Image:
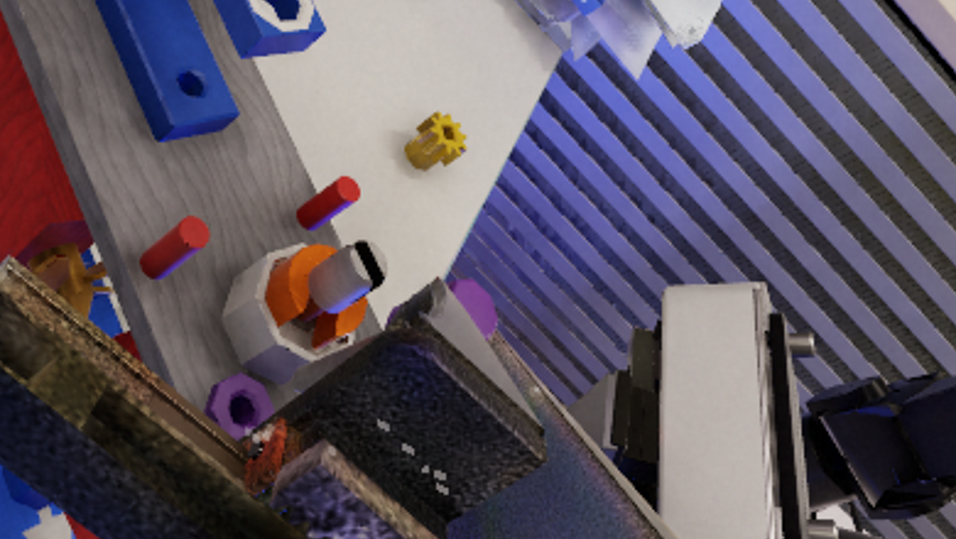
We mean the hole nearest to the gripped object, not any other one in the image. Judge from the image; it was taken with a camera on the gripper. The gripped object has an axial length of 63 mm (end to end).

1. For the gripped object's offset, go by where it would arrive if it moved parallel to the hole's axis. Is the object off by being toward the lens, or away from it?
Away from the lens, 2.3 mm.
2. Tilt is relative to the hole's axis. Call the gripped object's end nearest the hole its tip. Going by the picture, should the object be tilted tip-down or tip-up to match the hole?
tip-down
